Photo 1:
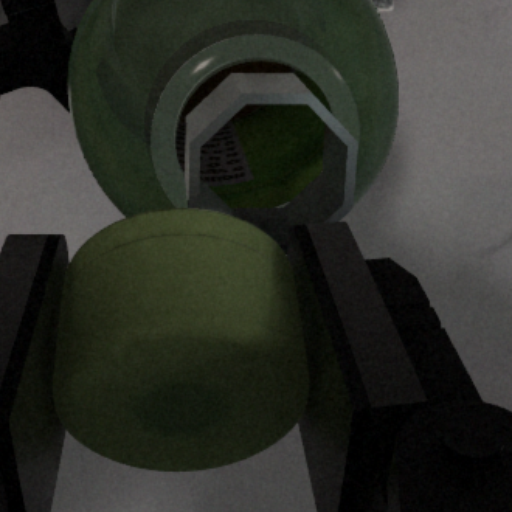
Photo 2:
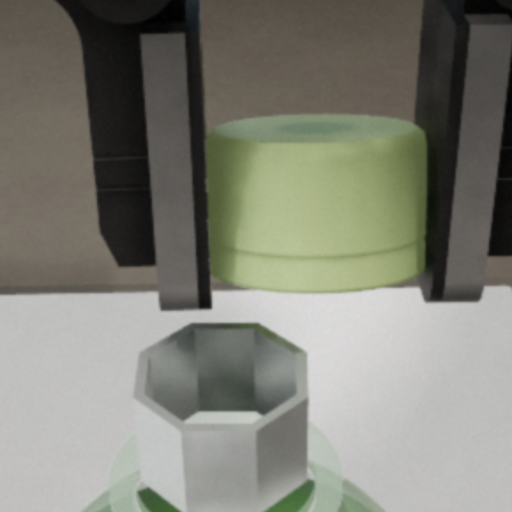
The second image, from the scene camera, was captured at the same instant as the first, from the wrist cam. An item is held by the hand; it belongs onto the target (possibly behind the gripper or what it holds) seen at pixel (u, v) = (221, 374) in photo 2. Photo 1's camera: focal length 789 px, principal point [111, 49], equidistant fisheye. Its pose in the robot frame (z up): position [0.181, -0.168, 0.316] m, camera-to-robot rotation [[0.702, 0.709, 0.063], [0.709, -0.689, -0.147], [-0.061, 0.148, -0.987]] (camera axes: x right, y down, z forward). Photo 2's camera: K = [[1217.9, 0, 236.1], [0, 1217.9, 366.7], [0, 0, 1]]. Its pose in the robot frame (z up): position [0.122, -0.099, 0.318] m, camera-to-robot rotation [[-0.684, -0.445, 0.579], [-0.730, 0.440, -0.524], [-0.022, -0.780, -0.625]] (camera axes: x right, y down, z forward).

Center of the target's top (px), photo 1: [273, 176]
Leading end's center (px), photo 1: [178, 296]
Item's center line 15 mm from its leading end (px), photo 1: [181, 390]
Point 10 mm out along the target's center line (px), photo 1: [285, 202]
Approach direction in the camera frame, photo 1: [0.06, -0.15, 0.99]
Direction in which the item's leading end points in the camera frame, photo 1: [0.05, -0.47, 0.88]
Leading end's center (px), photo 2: [315, 263]
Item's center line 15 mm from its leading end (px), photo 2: [315, 151]
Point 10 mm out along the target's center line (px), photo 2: [219, 311]
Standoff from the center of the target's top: 8.1 mm
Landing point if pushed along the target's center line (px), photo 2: [314, 313]
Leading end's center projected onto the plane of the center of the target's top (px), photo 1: [177, 269]
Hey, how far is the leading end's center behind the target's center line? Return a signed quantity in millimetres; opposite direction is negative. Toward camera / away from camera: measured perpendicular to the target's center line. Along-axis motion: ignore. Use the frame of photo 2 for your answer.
+13.2
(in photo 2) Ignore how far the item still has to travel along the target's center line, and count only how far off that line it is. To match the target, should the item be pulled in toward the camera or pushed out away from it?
Pulled in
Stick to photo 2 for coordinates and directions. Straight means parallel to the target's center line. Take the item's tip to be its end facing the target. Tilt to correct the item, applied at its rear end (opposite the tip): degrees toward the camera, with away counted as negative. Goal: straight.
19.4°
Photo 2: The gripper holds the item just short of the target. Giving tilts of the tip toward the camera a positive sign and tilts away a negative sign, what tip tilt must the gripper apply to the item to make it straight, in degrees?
-19.4°
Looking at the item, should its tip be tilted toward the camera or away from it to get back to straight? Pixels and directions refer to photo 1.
away
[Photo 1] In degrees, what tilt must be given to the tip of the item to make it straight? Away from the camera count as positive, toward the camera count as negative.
+19.0°
